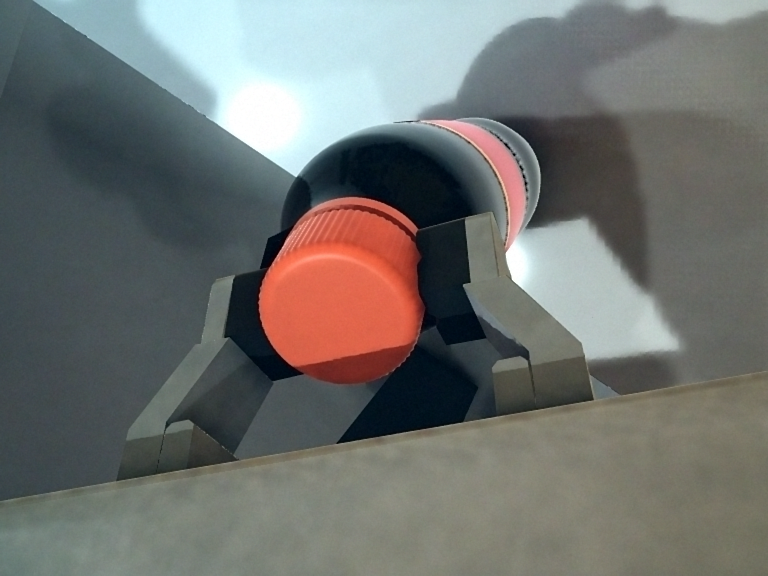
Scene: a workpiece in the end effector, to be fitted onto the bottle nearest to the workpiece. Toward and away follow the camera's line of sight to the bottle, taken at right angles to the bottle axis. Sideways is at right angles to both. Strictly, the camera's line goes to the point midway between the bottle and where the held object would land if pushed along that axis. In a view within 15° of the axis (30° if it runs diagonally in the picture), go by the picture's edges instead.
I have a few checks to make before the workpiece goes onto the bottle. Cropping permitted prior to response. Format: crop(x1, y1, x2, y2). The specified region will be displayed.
crop(170, 60, 570, 460)
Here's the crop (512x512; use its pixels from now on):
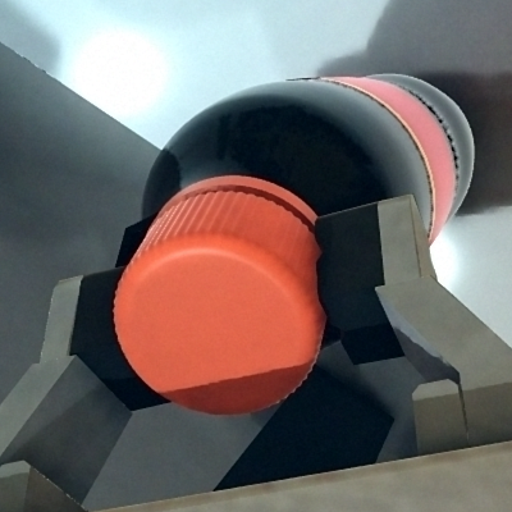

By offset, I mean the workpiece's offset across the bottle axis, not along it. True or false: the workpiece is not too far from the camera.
True

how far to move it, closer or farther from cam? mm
farther, 13.0 mm

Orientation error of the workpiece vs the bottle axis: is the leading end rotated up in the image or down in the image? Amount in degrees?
15° up

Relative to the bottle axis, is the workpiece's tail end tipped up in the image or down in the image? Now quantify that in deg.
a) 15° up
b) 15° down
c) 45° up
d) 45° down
b
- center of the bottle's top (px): (179,279)
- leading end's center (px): (241,265)
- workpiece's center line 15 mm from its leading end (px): (222,311)
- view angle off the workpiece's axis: 28°
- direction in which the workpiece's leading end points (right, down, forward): [0.15, -0.46, 0.88]
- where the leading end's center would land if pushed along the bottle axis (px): (251,259)
